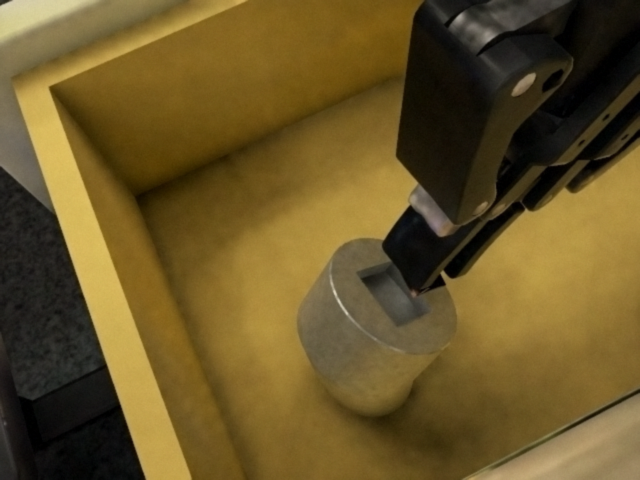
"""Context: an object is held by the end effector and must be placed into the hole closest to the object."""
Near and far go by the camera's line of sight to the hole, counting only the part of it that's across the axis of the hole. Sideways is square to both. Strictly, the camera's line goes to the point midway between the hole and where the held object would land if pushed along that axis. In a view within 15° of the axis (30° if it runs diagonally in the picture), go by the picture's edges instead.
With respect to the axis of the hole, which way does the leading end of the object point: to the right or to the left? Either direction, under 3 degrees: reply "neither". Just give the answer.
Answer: left

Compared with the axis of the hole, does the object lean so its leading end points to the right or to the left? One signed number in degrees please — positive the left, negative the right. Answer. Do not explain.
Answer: 10

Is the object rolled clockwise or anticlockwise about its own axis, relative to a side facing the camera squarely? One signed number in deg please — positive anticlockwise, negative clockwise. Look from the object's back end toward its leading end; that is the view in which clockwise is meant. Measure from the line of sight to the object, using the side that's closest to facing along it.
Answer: -14

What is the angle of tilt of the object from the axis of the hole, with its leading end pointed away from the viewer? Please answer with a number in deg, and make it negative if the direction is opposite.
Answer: 5
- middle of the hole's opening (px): (395, 291)
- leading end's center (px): (415, 267)
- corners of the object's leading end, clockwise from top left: (385, 247), (417, 239), (444, 287), (413, 298)
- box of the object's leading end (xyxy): [385, 239, 444, 298]
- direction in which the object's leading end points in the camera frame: [-0.49, 0.50, 0.72]

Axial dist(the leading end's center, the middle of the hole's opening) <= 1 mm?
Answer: no
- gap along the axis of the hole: 14.1 mm
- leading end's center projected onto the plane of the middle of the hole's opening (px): (396, 291)
